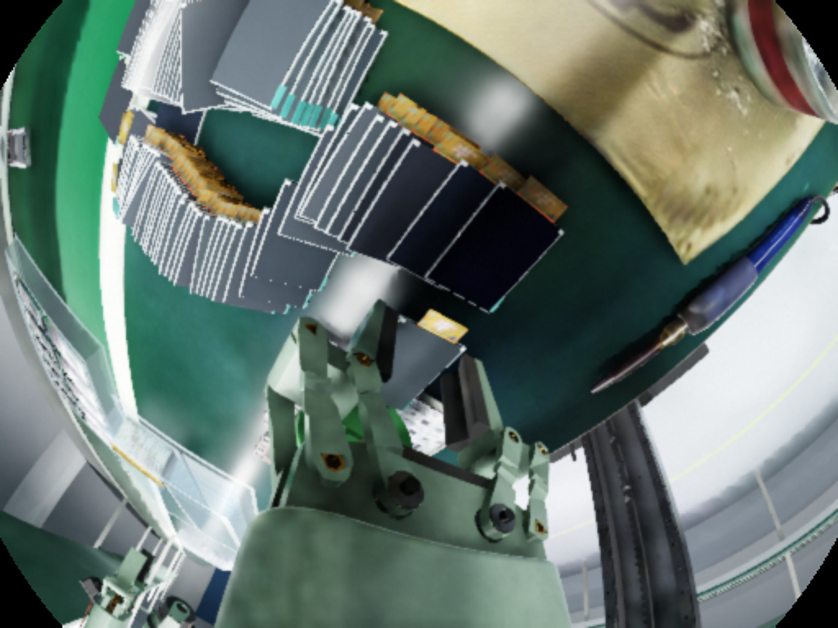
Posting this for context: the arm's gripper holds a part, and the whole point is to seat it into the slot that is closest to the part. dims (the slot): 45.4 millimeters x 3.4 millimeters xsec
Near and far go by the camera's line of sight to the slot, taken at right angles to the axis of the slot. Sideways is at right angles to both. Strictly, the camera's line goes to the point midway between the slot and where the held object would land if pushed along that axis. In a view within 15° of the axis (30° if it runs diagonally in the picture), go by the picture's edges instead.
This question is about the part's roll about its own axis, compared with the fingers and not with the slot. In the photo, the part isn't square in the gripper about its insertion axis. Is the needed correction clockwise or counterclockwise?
Clockwise

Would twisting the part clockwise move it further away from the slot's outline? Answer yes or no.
No

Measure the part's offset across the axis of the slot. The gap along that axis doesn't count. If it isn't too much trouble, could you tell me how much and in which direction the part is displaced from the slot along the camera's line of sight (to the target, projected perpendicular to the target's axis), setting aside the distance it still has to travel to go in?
21.2 mm away from the camera

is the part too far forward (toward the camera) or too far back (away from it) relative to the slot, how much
too far back, 21.2 mm

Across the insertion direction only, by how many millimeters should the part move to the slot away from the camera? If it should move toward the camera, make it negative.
-21.2 mm

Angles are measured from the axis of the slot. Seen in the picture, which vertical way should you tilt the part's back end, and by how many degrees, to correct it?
Down, 2.5°

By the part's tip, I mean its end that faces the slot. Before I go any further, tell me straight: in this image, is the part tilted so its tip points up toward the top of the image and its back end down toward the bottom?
No

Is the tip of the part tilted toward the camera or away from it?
toward

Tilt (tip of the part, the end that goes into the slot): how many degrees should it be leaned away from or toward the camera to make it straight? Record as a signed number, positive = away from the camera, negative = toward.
6.2°

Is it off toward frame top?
Yes

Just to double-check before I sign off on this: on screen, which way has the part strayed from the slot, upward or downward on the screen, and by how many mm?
Upward, 10.5 mm
